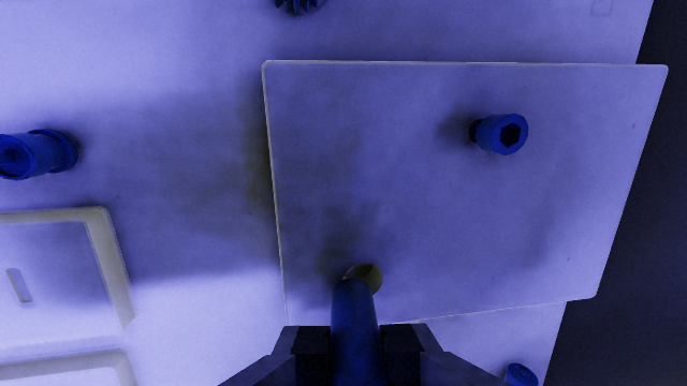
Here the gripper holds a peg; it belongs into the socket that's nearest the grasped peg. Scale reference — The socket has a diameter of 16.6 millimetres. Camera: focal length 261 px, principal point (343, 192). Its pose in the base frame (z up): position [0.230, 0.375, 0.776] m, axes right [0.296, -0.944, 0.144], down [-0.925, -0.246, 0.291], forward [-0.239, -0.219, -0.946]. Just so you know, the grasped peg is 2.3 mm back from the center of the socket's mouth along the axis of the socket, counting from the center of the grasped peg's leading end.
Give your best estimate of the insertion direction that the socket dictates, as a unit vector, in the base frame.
[0.00, 0.00, -1.00]
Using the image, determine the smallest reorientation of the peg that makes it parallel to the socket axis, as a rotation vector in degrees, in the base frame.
[8, 2, 0]
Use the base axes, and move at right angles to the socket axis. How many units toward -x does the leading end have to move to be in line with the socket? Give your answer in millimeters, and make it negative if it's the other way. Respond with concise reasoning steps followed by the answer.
Move to the right ≈ 5.6 mm, along [0.54, -0.84, 0.00]
Move further from the camera ≈ -2.6 mm, along [-0.84, -0.54, 0.00]
x: 5.6 × 0.54 + -2.6 × -0.84 = 5.2 mm
=> -5.2
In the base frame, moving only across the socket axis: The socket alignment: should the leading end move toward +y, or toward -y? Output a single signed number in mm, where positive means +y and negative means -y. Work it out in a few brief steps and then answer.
Move to the right ≈ 5.6 mm, along [0.54, -0.84, 0.00]
Move further from the camera ≈ -2.6 mm, along [-0.84, -0.54, 0.00]
y: 5.6 × -0.84 + -2.6 × -0.54 = -3.3 mm
=> -3.3
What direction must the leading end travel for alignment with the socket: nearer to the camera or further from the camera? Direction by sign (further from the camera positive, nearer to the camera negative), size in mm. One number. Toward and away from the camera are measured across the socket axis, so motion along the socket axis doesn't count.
-2.6
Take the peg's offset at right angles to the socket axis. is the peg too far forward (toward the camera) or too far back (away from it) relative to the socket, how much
too far back, 2.6 mm
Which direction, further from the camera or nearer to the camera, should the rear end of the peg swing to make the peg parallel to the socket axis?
further
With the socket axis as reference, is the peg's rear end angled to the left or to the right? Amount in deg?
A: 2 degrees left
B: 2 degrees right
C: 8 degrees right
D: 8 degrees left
D
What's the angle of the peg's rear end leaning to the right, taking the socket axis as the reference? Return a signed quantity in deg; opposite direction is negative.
-8
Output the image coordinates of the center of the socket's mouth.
(362, 281)
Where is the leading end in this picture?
(352, 294)
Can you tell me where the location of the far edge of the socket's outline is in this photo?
(367, 297)
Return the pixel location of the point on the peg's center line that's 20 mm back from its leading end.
(354, 334)
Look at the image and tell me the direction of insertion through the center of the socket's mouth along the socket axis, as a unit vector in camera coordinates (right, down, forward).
[-0.14, -0.29, 0.95]
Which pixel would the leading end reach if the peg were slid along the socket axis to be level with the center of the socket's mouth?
(351, 290)
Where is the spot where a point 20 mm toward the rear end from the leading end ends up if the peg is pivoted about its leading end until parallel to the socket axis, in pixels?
(362, 334)
